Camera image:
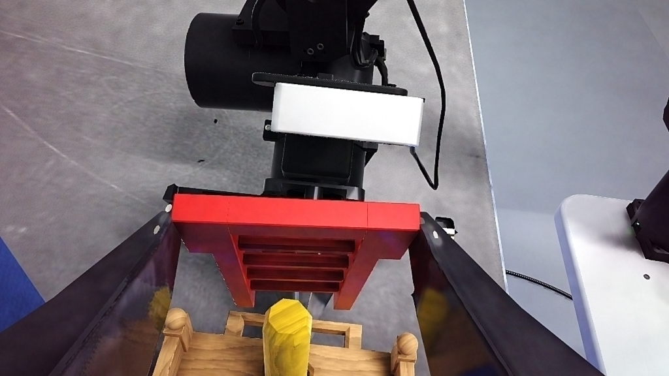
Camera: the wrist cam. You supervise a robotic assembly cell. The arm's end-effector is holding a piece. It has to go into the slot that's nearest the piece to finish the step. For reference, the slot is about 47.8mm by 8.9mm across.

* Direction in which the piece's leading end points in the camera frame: [-0.08, 0.42, 0.91]
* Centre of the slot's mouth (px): (293,331)
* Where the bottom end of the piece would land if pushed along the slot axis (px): (293,331)
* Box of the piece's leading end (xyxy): [240, 295, 346, 309]
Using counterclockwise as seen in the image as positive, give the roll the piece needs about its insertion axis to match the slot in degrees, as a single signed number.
-5
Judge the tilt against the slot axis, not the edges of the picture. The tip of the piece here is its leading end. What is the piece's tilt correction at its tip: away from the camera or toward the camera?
The tip needs 18° toward the camera.
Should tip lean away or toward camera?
toward
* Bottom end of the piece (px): (294,302)
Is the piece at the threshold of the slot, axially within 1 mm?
No
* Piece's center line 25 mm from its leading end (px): (294,288)
